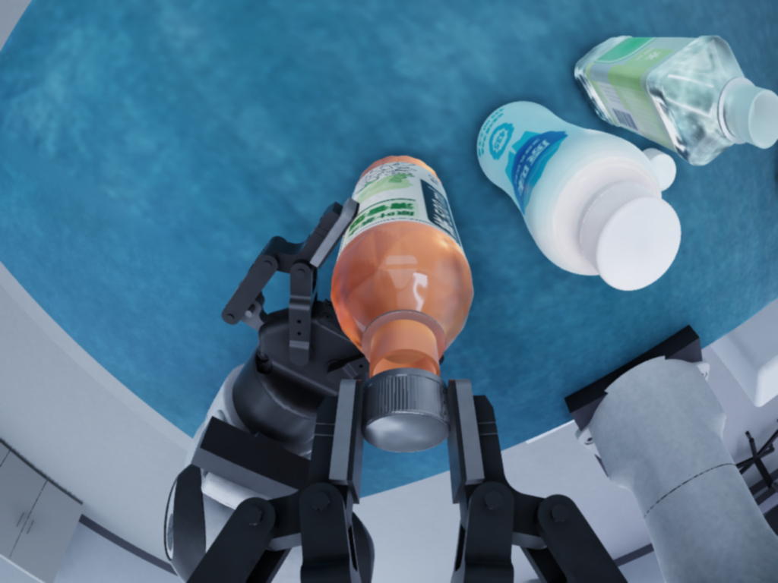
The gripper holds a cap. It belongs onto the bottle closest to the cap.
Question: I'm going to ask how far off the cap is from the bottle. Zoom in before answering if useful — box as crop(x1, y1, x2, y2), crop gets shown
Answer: crop(340, 320, 480, 460)
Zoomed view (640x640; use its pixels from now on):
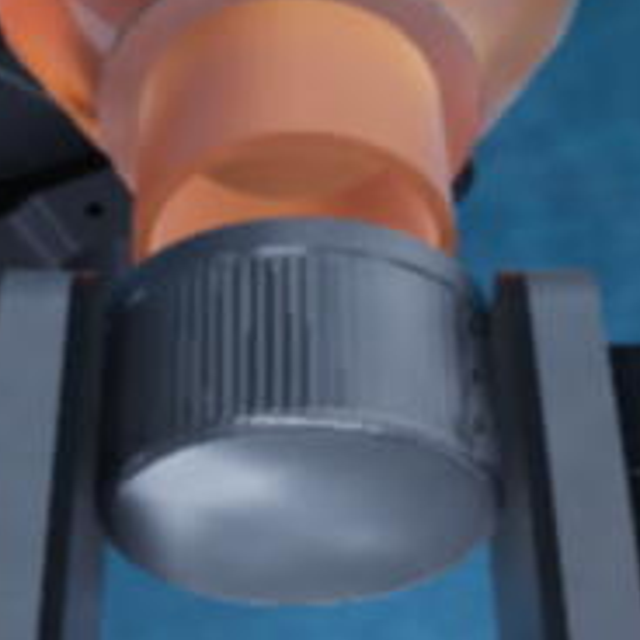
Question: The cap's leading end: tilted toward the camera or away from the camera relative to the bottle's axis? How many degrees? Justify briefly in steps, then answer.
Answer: If it were straight, the cap would be seen about 47° from end-on
It's seen about 56° from end-on
Its tail end leans 56 - 47 = 9° away from the camera, so its leading end points toward the camera
Final answer: Toward, 9°
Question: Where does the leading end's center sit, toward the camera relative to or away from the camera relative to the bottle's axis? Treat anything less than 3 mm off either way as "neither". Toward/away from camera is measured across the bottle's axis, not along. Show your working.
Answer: Leading end at (297, 331), bottle at (294, 254)
Gap along the axis ≈ 3.1 mm
Pushed straight on, it lands at (296, 303)
Its miss has a component of 48.8 px away from the camera
Scale that way ≈ 8.99 px/mm
Offset = 48.8 / 8.99 = 5.4 mm
Final answer: Away
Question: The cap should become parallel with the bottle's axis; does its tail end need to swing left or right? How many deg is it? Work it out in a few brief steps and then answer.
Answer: Leading end at (297, 331)
10 mm back along its center line: (298, 441)
If it were straight, that would be at (300, 429)
The difference has a component of 1.9 px left
At about 13.57 px/mm, that's 1.9 / 13.57 = 0.1 mm
Its tail end leans asin(0.1 / 10) = 1° that way, so its leading end points right
Final answer: Right, 1°
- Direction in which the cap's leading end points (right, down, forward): [0.01, -0.66, 0.75]
